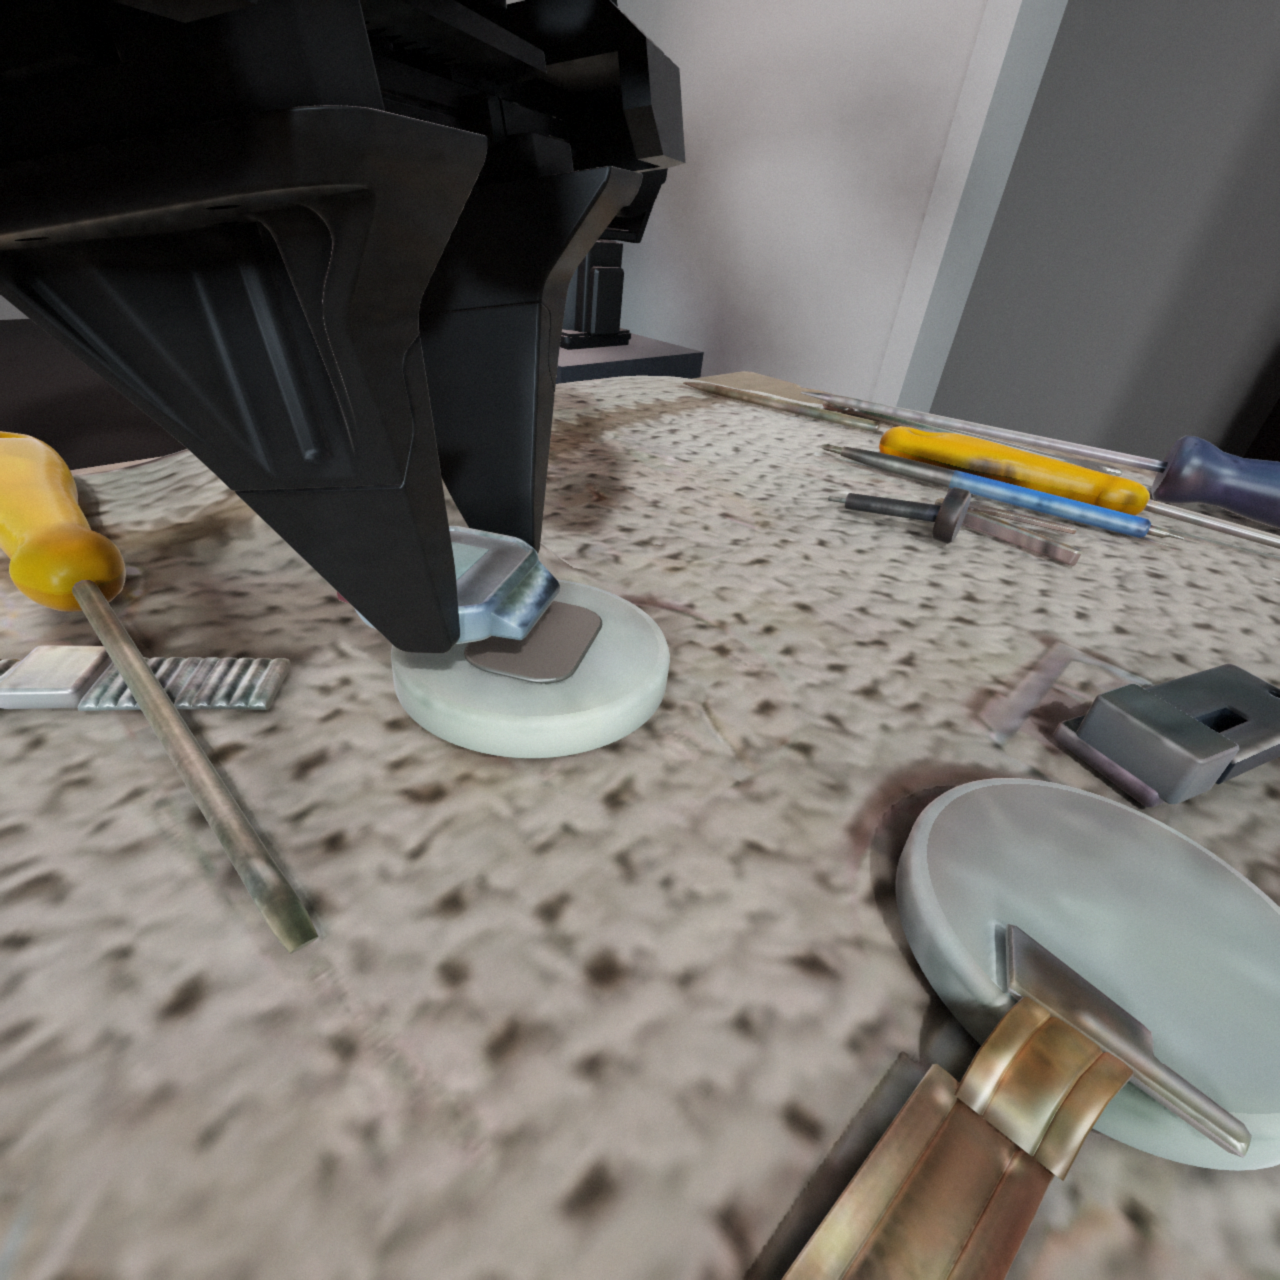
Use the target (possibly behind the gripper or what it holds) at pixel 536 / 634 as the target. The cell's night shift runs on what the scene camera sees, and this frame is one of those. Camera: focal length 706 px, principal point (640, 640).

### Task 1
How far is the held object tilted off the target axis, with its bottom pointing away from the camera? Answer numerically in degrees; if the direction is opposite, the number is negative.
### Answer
0.3
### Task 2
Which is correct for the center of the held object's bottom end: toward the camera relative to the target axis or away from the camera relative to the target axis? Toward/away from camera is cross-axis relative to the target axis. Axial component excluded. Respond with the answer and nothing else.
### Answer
Away
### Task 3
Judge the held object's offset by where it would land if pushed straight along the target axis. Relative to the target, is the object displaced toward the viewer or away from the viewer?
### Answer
Away from the viewer
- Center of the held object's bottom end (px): (452, 596)
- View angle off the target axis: 58.0°
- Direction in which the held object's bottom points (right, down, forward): [-0.09, 0.84, 0.53]
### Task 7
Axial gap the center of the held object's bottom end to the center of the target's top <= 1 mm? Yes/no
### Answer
No
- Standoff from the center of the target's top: 7 mm
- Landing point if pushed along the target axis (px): (454, 626)
